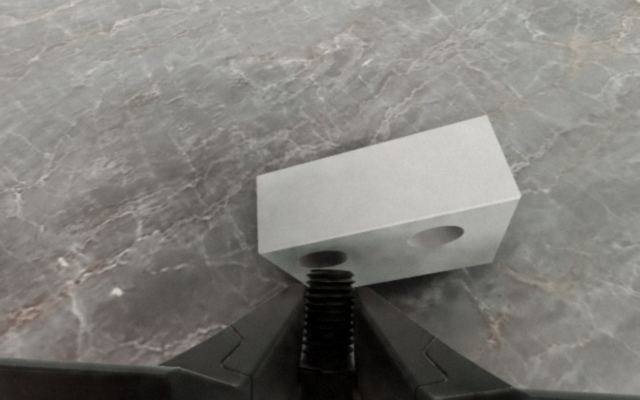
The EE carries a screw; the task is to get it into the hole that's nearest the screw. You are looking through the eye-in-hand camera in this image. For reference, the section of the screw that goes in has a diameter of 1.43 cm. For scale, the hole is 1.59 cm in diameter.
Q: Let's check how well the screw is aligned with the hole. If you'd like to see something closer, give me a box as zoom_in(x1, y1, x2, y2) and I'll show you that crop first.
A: zoom_in(220, 120, 500, 400)
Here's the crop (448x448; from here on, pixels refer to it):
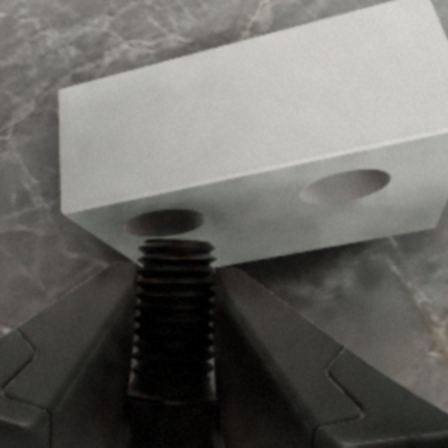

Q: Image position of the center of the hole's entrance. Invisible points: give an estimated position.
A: (165,224)

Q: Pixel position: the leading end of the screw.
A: (177,241)

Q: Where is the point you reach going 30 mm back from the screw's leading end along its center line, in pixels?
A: (169,424)

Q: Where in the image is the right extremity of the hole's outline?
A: (206,219)

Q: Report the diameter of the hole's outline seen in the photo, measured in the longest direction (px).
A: 83 px

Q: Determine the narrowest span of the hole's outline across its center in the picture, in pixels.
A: 27 px

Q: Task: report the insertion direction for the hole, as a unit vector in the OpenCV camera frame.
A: [-0.10, -0.88, 0.47]

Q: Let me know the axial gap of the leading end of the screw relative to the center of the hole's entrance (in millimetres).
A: 5 mm

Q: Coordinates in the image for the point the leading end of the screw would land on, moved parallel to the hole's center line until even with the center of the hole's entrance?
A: (174,214)

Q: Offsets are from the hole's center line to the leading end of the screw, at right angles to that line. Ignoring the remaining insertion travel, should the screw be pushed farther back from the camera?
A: Yes.

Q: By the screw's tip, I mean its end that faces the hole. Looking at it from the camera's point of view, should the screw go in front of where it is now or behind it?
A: behind

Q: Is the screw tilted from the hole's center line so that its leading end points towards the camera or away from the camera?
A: towards

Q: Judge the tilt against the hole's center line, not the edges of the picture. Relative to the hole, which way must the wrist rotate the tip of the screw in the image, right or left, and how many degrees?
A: Left, 10 degrees
